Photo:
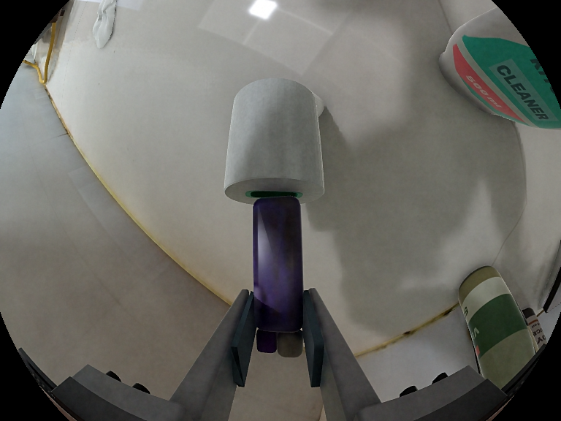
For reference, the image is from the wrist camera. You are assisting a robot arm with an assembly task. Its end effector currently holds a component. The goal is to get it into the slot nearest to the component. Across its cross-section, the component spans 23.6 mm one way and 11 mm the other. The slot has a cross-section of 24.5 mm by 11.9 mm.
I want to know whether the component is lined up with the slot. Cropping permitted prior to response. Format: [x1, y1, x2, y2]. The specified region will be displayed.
[180, 110, 450, 380]
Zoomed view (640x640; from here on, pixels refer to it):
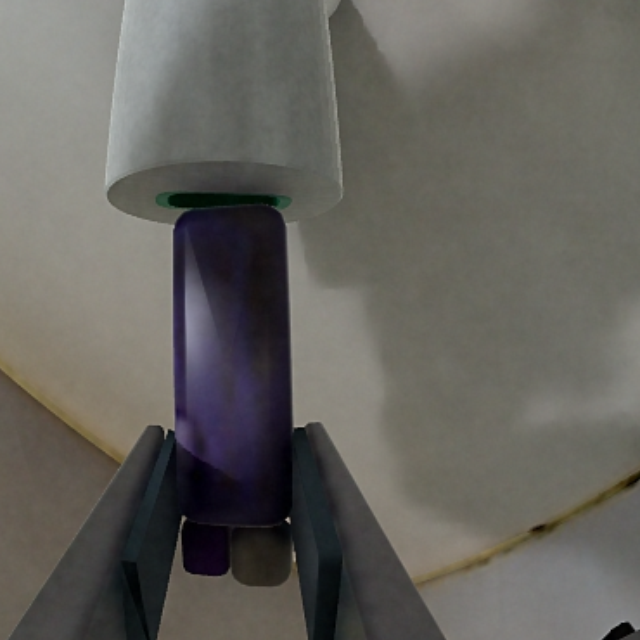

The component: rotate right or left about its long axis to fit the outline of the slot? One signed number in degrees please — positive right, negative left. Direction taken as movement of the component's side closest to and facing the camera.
18

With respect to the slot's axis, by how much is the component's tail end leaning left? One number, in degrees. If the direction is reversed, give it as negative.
-1

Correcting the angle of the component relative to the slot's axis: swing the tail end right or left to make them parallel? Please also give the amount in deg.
Left, 1°

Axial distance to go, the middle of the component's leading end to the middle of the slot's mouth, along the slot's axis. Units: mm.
2.2 mm

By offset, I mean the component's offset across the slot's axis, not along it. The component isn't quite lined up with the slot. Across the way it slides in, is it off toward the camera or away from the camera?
toward

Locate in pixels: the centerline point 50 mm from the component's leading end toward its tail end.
[234, 450]

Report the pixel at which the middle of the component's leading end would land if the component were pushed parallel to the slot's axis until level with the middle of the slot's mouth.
[229, 197]

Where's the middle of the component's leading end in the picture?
[229, 207]

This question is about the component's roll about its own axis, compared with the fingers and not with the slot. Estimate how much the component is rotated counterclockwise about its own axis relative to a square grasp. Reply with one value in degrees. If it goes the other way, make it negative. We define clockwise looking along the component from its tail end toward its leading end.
10
